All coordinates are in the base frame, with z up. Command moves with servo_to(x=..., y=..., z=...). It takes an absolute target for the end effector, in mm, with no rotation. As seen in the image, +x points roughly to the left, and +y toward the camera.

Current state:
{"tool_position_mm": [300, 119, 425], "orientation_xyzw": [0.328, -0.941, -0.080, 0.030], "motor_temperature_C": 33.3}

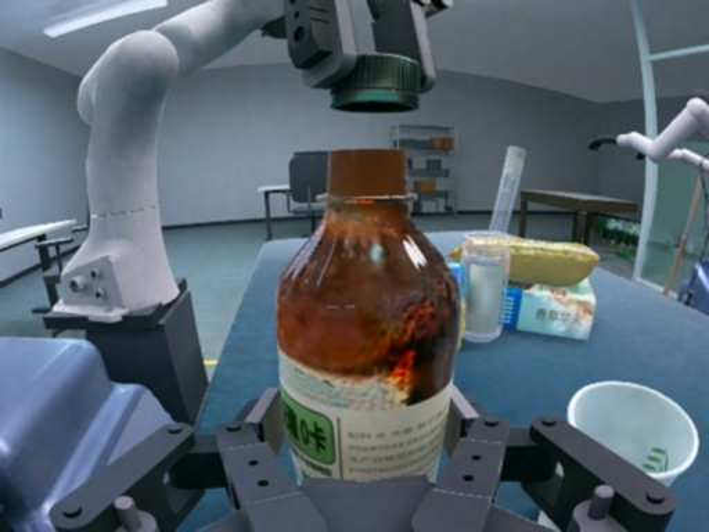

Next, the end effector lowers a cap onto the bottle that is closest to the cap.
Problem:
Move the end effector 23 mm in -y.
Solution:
servo_to(x=300, y=96, z=425)
